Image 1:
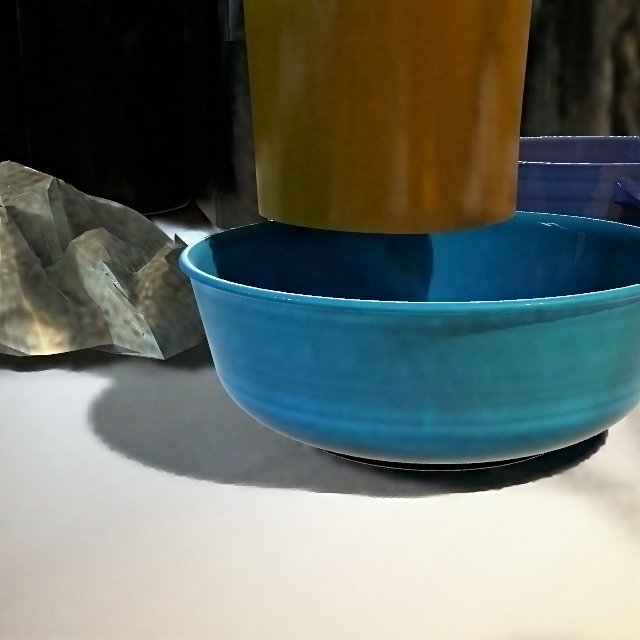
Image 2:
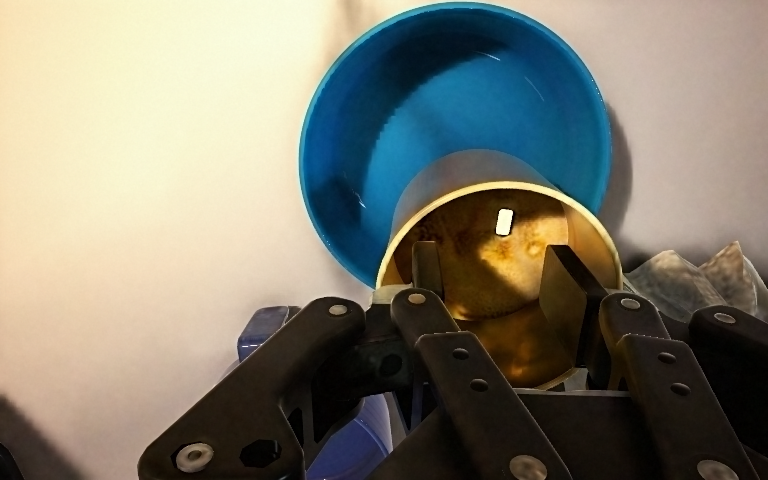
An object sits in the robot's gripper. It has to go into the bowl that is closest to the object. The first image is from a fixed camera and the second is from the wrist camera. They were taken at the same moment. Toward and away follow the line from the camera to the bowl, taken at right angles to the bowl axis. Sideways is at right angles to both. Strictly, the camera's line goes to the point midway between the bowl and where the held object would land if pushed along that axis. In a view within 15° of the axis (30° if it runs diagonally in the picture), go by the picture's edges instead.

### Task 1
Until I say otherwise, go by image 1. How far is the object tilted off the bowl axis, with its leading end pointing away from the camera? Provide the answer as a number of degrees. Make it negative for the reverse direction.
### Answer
-2
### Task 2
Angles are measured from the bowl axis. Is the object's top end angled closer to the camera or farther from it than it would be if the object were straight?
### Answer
It's angled farther from the camera.
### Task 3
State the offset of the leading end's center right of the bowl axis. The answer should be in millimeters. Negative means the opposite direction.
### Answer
-11
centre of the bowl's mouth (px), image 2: (452, 172)
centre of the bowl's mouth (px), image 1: (432, 246)
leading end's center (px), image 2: (474, 232)
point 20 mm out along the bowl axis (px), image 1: (433, 160)
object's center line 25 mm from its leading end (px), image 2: (483, 259)
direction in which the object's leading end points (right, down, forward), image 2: [0.04, -0.39, 0.92]
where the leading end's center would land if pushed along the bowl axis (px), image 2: (473, 228)
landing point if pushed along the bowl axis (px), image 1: (386, 230)
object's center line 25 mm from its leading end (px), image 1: (386, 115)
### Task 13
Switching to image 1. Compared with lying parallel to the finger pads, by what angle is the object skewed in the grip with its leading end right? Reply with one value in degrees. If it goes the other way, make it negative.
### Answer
-1
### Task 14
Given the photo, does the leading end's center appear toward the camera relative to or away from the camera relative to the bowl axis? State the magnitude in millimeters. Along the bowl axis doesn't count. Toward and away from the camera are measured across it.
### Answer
away, 22 mm
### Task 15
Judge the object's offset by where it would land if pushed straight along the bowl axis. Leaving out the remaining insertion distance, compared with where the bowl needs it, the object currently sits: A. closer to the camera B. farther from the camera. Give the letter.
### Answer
B
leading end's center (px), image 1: (386, 215)
